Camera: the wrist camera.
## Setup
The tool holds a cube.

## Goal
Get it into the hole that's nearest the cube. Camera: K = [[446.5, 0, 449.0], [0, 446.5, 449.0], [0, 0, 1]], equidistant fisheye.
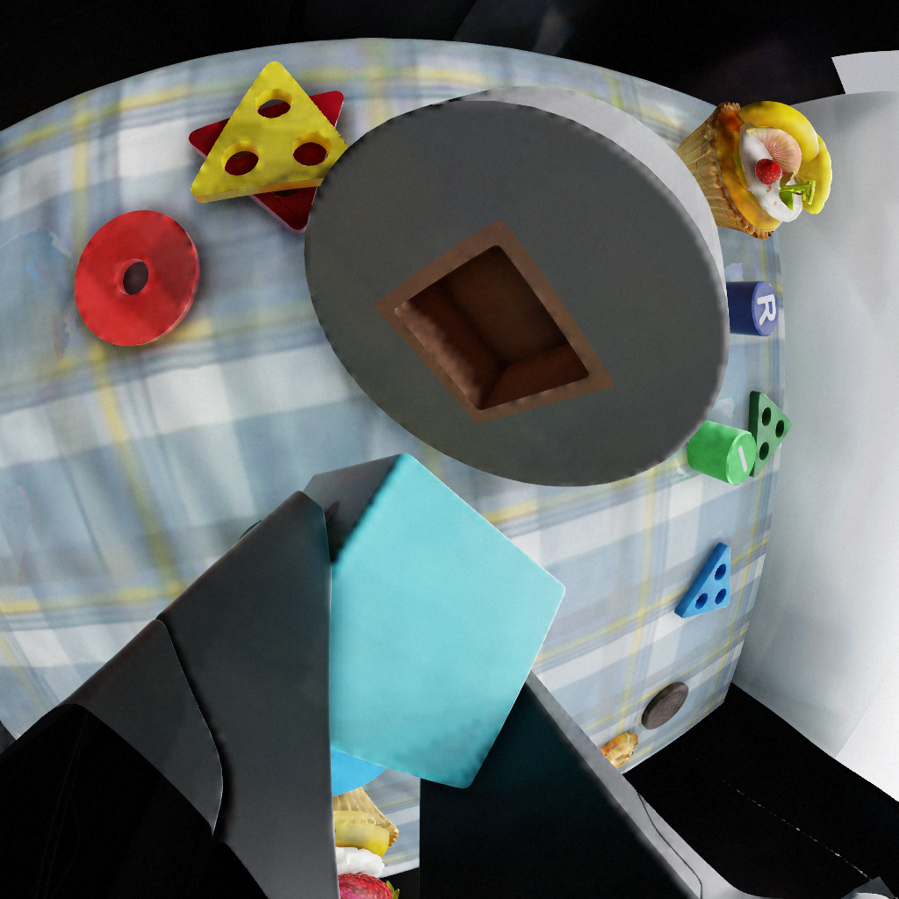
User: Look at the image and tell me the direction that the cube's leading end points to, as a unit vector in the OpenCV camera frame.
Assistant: [0.46, -0.77, 0.44]
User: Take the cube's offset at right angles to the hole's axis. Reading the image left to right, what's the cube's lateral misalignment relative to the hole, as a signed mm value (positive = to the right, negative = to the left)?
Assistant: +8 mm
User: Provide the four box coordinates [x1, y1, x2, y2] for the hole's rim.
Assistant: [392, 242, 591, 411]
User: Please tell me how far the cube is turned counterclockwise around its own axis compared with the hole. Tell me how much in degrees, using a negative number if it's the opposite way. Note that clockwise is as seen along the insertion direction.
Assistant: +3
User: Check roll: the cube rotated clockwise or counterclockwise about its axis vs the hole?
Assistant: Counterclockwise
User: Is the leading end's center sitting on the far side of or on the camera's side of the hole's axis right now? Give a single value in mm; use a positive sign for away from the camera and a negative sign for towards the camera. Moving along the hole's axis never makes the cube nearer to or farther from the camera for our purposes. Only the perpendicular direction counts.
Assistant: -5
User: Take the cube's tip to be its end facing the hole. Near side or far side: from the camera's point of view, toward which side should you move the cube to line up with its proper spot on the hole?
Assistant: Far side
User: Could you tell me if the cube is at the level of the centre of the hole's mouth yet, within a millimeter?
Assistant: No
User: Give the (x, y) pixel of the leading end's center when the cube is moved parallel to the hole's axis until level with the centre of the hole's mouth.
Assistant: x=531, y=344
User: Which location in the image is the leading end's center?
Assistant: x=431, y=526
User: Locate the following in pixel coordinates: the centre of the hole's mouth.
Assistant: x=487, y=339
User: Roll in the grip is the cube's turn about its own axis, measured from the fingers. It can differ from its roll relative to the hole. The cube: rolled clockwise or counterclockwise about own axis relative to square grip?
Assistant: Counterclockwise
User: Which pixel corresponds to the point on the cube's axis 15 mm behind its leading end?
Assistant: x=378, y=619
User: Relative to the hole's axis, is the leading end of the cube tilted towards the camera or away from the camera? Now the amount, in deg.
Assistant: 7° towards
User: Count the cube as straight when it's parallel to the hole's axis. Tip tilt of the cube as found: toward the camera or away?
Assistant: As found, the tip is tilted 7° toward the camera.
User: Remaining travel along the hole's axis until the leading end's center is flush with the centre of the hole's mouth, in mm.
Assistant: 44 mm
